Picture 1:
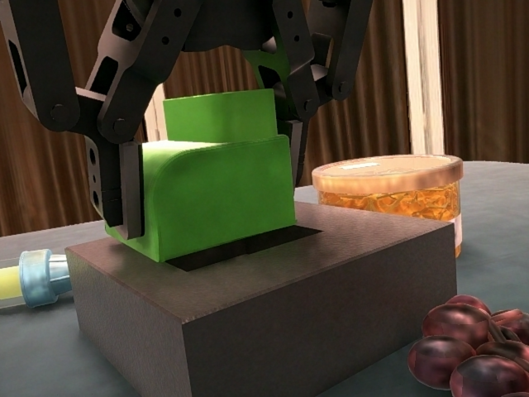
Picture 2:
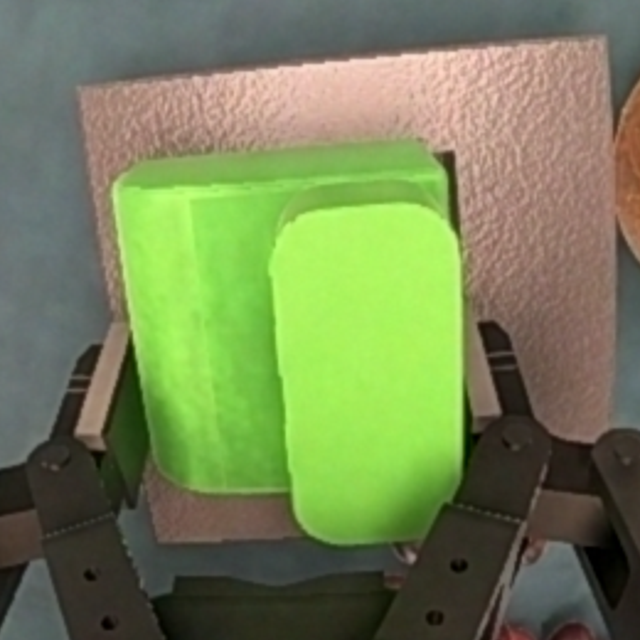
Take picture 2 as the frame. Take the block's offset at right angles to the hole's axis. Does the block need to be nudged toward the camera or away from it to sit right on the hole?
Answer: Away from it
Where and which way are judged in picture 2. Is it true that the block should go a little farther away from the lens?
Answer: Yes
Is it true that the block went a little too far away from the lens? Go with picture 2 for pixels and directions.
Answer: No
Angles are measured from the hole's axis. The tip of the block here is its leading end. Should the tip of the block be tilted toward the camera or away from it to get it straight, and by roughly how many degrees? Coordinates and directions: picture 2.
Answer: Away from the camera, 2°
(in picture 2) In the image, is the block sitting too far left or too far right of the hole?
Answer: Left
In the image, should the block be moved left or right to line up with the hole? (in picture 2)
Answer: Right
